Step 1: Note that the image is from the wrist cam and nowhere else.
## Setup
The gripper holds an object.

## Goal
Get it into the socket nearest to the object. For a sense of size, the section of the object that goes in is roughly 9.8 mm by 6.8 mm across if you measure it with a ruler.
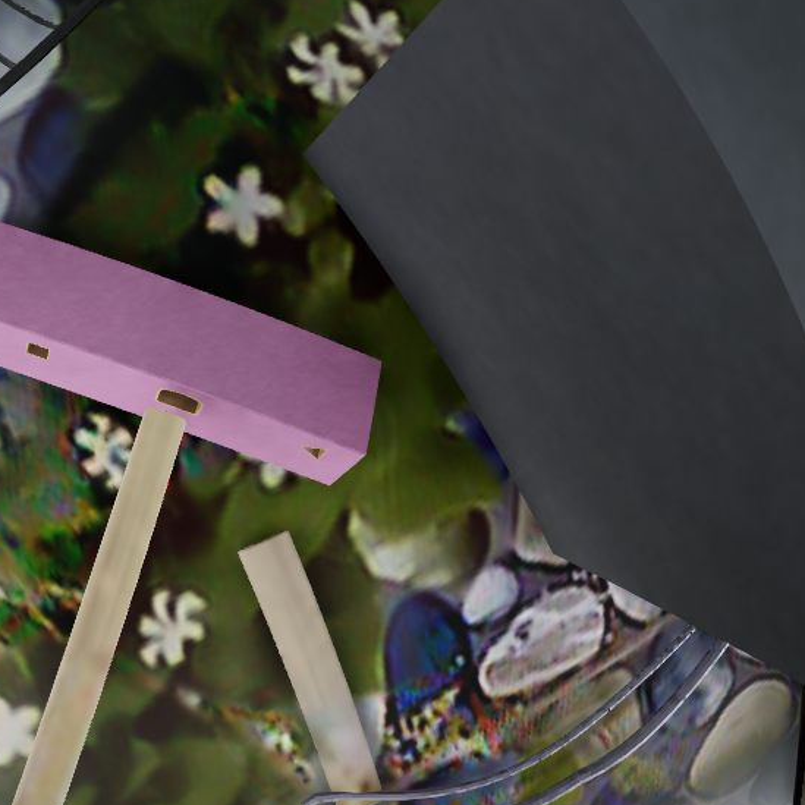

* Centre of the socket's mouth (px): (179, 401)
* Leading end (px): (166, 415)
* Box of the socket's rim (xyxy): [156, 389, 201, 413]
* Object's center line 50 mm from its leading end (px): (102, 618)
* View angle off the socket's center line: 62 degrees
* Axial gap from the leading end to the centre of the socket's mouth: 7.9 mm
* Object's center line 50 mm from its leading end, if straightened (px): (101, 617)
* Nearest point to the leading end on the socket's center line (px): (170, 429)
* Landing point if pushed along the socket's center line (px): (174, 387)
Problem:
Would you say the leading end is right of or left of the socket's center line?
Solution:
Left
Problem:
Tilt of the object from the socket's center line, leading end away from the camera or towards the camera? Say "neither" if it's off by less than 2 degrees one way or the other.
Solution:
neither
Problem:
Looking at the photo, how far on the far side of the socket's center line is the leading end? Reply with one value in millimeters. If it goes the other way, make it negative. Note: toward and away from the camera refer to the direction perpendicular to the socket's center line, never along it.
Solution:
-6.1
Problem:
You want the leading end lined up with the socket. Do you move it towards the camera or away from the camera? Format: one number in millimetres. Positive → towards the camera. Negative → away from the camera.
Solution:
-6.1
